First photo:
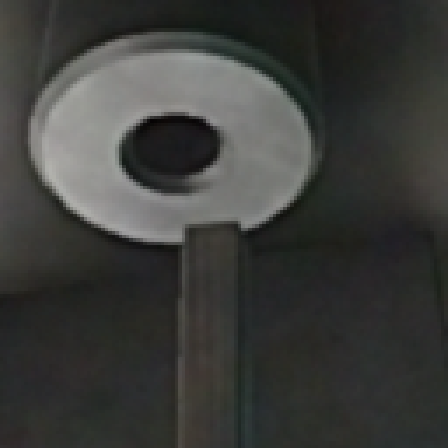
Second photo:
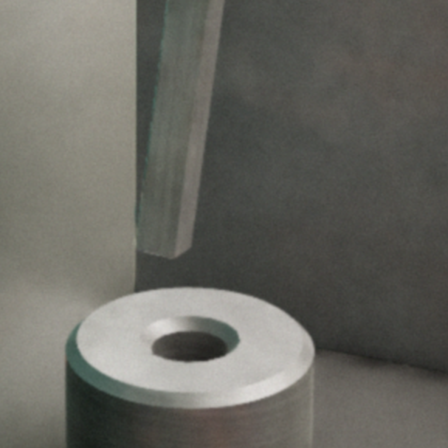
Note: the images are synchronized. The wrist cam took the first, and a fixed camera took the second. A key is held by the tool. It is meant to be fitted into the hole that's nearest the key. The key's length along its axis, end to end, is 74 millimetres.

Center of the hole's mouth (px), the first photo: (176, 154)
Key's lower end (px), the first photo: (216, 233)
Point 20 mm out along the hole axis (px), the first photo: (173, 258)
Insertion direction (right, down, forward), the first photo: [-0.07, -0.84, 0.54]
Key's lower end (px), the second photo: (162, 250)
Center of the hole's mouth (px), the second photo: (189, 338)
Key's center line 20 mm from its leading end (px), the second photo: (177, 141)
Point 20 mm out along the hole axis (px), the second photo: (190, 237)
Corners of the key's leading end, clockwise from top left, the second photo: (133, 250), (149, 240), (191, 249), (175, 260)
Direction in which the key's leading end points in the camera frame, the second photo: [-0.13, 0.95, 0.28]
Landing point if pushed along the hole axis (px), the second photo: (162, 329)
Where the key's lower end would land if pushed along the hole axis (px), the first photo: (216, 154)
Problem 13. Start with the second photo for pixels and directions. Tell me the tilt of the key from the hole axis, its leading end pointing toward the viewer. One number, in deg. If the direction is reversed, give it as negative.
9
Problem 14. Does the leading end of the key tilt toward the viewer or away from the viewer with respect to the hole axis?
Toward
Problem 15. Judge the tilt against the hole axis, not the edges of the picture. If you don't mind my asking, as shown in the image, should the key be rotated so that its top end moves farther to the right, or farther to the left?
Its top end should move 7° farther to the left.
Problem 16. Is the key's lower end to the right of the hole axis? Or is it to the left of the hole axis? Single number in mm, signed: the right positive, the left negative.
-4.9
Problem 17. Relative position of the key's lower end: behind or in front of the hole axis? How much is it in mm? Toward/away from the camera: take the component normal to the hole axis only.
3.4 mm behind
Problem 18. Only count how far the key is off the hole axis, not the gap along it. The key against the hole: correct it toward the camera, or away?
toward the camera
